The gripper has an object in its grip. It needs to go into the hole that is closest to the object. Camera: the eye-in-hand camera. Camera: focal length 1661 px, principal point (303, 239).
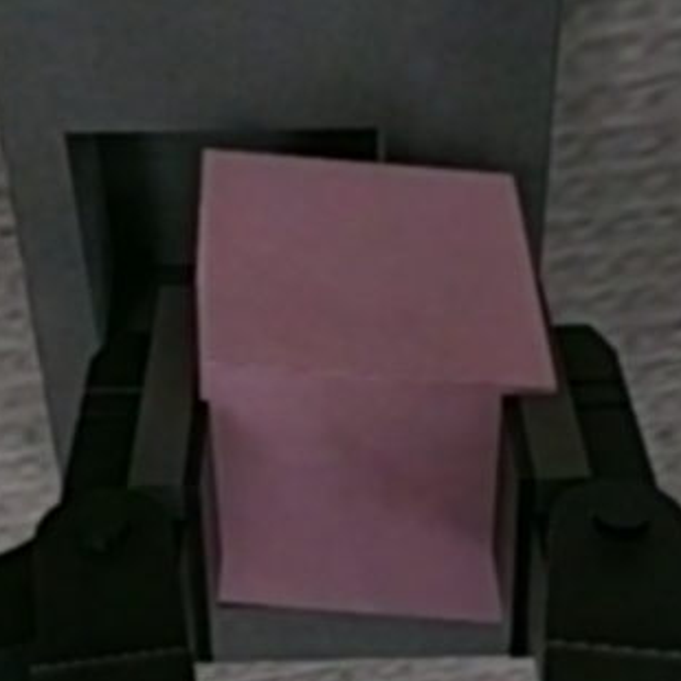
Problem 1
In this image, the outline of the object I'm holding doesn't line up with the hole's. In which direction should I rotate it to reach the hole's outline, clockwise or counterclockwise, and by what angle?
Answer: Counterclockwise, 7°.

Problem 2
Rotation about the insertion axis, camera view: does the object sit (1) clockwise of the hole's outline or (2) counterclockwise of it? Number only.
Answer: 1

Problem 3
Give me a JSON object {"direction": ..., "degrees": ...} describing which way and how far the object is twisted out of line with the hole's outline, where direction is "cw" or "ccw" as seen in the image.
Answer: {"direction": "cw", "degrees": 7}

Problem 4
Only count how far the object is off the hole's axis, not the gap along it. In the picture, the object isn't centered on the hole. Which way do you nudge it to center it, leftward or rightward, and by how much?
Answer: Leftward, 13.5 mm

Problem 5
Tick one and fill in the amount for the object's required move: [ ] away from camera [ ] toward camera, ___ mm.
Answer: Away from camera, 2.2 mm

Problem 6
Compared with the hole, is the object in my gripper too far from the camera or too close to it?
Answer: It's too close to the camera.
